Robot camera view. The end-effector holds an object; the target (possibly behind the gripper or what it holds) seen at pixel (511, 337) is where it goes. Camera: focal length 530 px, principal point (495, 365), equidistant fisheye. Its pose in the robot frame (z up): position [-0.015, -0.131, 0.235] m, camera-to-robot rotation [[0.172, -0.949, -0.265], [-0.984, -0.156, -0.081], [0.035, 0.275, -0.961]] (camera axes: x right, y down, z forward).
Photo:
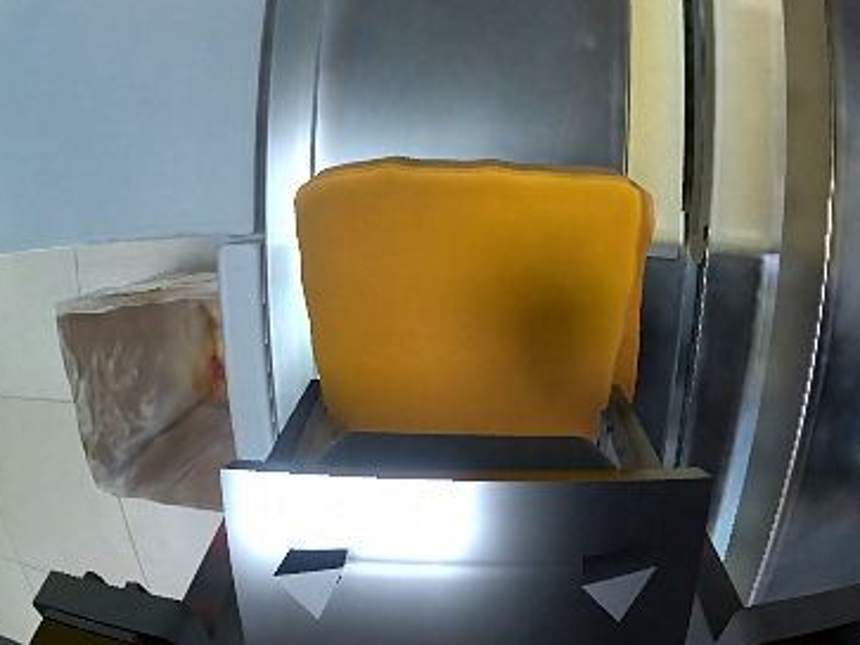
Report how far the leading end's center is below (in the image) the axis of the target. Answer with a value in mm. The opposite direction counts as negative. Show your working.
Leading end at (464, 332), target at (511, 337)
Gap along the axis ≈ 20.8 mm
Pushed straight on, it lands at (466, 316)
Its miss has a component of 22.0 px toward the top of the picture
Scale that way ≈ 3.57 px/mm
Offset = 22.0 / 3.57 = 6.2 mm
Final answer: -6.2

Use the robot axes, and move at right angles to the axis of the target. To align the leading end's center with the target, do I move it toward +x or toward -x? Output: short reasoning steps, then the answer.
Move to the right ≈ 12.5 mm, along [0.17, -0.99, 0.00]
Move toward the bottom of the picture ≈ 6.2 mm, along [-0.99, -0.17, 0.00]
x: 12.5 × 0.17 + 6.2 × -0.99 = -4.0 mm
Final answer: -x

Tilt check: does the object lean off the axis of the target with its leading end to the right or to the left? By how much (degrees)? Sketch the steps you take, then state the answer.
Leading end at (464, 332)
10 mm back along its center line: (463, 353)
If it were straight, that would be at (463, 342)
The difference has a component of 0.2 px to the right
At about 4.6 px/mm, that's 0.2 / 4.6 = 0.0 mm
Its back end leans asin(0.0 / 10) = 0° that way
Final answer: 0°

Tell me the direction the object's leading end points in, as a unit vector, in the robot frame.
[0.25, 0.05, -0.97]

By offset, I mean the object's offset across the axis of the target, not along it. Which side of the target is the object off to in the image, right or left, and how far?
Left, 12.5 mm

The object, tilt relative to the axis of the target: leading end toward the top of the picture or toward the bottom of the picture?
up

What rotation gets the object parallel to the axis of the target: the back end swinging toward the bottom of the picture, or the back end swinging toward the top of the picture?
up

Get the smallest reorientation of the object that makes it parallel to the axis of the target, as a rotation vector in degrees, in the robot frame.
[-3, 14, 0]

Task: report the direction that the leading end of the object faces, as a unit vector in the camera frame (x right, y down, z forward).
[-0.04, -0.51, 0.86]

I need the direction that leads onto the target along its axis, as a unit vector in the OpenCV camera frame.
[-0.03, -0.27, 0.96]

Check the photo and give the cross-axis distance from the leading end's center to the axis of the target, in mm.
13.9
